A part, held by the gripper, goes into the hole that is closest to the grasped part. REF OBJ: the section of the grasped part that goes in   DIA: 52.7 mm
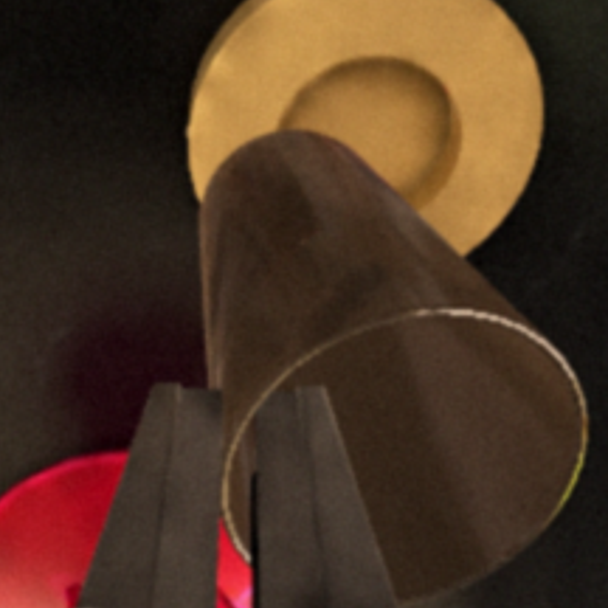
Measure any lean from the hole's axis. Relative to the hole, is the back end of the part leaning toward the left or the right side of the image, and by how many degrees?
Toward the right side, 6 degrees
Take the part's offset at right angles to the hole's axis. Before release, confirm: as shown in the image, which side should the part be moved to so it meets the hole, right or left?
Right
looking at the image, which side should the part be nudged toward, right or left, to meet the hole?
right
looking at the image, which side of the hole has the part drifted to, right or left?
left
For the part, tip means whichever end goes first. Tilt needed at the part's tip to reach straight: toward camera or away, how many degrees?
Toward, 5°
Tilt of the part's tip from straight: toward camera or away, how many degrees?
Away, 5°
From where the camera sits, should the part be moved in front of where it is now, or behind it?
in front
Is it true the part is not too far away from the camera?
No
